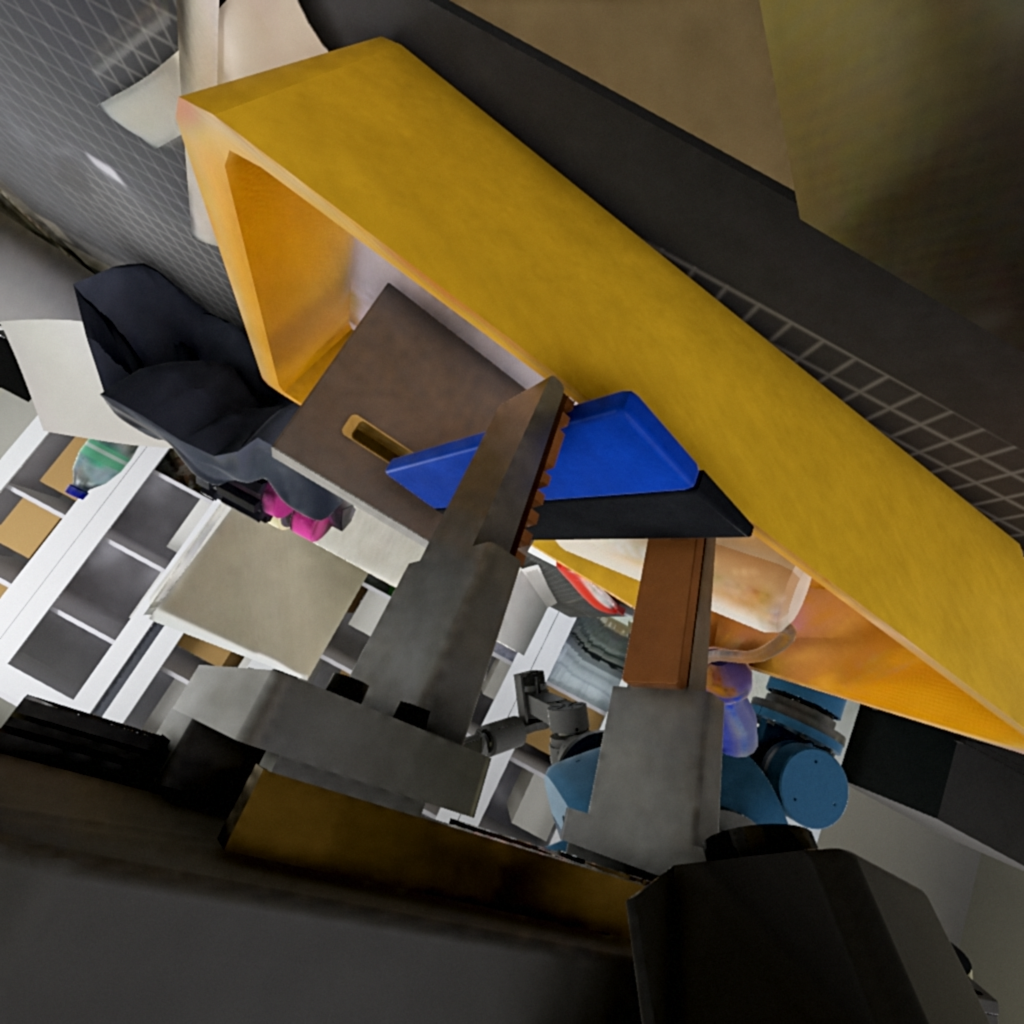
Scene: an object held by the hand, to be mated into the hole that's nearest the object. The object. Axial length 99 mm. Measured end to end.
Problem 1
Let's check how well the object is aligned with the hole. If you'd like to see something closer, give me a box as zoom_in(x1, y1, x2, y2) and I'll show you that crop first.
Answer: zoom_in(190, 200, 680, 690)
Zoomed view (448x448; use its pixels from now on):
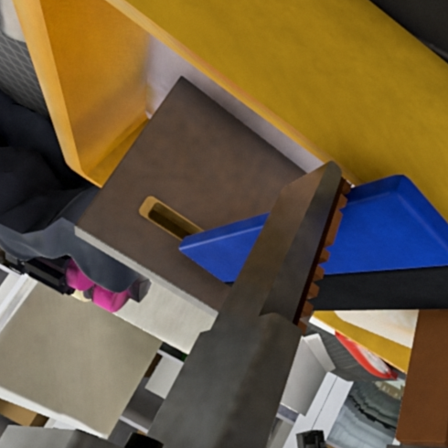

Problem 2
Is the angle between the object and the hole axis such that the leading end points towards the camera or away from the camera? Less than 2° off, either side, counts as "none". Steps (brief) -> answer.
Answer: If it were straight, the object would be seen about 17° from end-on
It's seen about 31° from end-on
Its rear end leans 31 - 17 = 14° away from the camera, so its leading end points towards the camera
=> Towards

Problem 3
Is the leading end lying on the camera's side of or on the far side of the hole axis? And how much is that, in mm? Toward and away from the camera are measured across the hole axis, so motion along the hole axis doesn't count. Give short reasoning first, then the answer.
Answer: Leading end at (229, 279), hole at (206, 244)
Gap along the axis ≈ 10.6 mm
Pushed straight in, it lands at (221, 280)
Its miss has a component of 4.0 px away from the camera
Scale that way ≈ 2.46 px/mm
Offset = 4.0 / 2.46 = 1.6 mm
=> 1.6 mm to the far side

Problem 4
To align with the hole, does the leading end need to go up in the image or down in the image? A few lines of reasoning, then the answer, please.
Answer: Leading end at (229, 279), hole at (206, 244)
Gap along the axis ≈ 10.6 mm
Pushed straight in, it lands at (221, 280)
Its miss has a component of 38.3 px down in the image
Scale that way ≈ 2.53 px/mm
Offset = 38.3 / 2.53 = 15.1 mm
=> Up

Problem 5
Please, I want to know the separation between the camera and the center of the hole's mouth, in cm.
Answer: 18.7 cm

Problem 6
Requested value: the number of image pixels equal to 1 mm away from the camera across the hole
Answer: 2.5

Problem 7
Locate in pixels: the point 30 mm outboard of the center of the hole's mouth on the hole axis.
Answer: (228, 235)

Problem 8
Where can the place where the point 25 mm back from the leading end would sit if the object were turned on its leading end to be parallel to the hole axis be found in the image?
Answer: (251, 276)

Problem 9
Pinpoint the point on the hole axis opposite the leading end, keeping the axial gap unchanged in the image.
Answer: (213, 241)
